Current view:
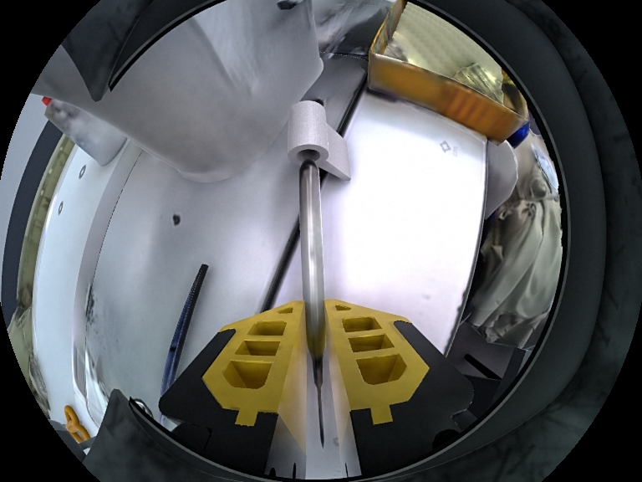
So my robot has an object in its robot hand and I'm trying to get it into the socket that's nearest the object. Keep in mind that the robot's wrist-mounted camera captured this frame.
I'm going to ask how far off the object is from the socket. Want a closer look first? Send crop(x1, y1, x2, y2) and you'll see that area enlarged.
crop(240, 130, 350, 240)
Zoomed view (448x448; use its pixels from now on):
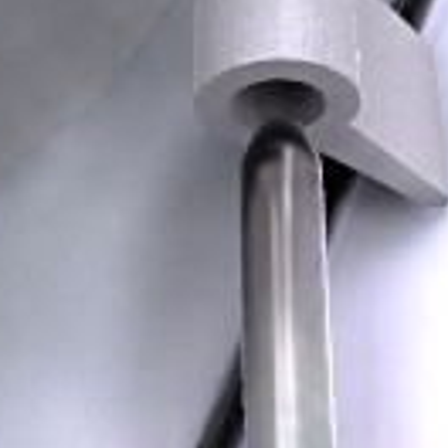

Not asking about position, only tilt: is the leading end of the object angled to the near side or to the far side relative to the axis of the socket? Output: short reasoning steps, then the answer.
Leading end at (278, 129)
30 mm back along its center line: (287, 380)
If it were straight, that would be at (288, 375)
The difference has a component of 5.6 px to the far side
At about 2.59 px/mm, that's 5.6 / 2.59 = 2.2 mm
Its back end leans asin(2.2 / 30) = 4° that way, so its leading end points to the near side
=> near side

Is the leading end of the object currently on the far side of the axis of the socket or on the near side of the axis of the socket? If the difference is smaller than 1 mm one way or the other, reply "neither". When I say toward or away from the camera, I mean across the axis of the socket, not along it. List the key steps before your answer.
Leading end at (278, 129), socket at (277, 106)
Gap along the axis ≈ 3.2 mm
Pushed straight in, it lands at (277, 106)
Its miss has a component of 0.1 px to the near side
Scale that way ≈ 4.53 px/mm
Offset = 0.1 / 4.53 = 0.0 mm
=> neither

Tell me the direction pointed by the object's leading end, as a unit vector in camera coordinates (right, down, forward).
[-0.05, -0.99, 0.12]

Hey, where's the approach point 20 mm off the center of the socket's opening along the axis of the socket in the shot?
(283, 259)
